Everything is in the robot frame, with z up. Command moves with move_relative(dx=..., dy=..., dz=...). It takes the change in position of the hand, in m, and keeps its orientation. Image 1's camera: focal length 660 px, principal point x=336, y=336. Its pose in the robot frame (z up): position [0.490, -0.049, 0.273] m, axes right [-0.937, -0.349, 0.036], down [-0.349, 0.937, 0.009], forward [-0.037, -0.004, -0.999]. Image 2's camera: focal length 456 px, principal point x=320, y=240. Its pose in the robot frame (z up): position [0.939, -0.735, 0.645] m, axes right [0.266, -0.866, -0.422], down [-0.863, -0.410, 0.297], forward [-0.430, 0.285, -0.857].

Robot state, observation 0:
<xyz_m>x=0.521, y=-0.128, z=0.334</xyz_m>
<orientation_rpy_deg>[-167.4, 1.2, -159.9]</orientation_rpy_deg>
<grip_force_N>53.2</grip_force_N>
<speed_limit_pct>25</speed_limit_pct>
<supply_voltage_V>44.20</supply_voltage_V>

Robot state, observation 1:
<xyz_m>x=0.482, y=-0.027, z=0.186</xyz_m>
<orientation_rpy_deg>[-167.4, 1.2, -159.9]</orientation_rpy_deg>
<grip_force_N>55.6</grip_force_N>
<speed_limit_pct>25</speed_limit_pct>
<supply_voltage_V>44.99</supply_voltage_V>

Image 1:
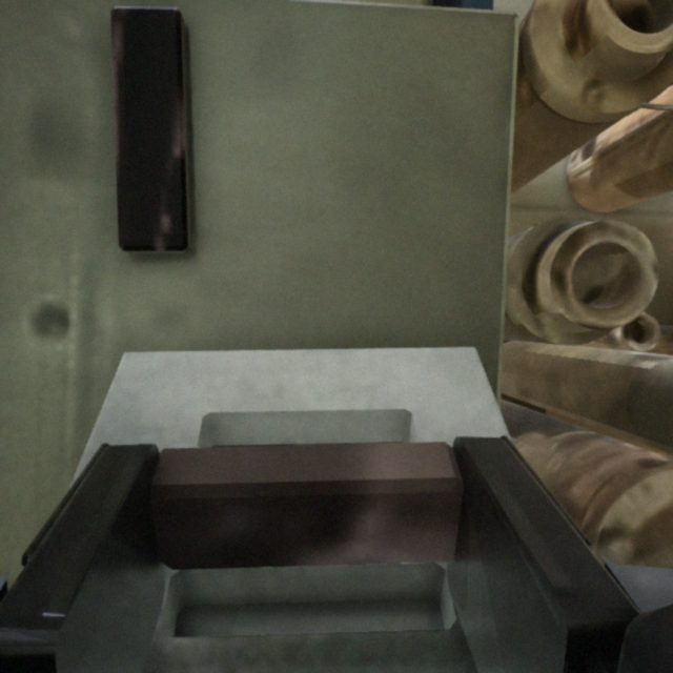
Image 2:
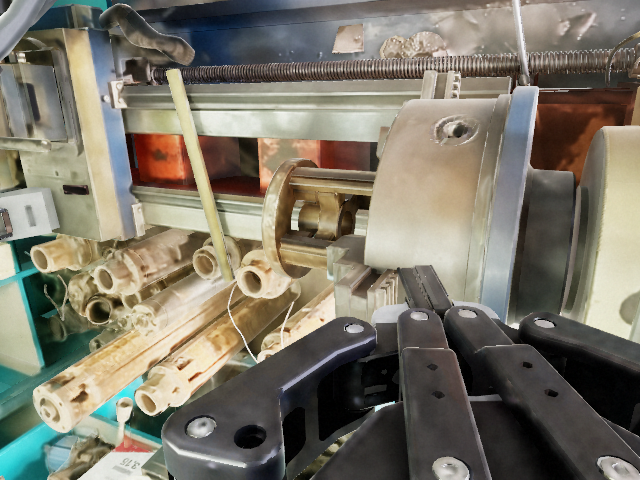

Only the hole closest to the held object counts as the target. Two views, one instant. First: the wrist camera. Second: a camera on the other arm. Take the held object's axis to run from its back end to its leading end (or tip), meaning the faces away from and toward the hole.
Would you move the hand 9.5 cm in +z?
move_relative(dx=0.000, dy=0.000, dz=0.095)

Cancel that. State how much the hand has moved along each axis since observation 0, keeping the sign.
x=-0.039, y=0.101, z=-0.148

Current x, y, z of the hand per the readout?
x=0.482, y=-0.027, z=0.186

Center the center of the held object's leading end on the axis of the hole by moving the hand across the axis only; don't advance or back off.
move_relative(dx=0.000, dy=0.000, dz=0.000)
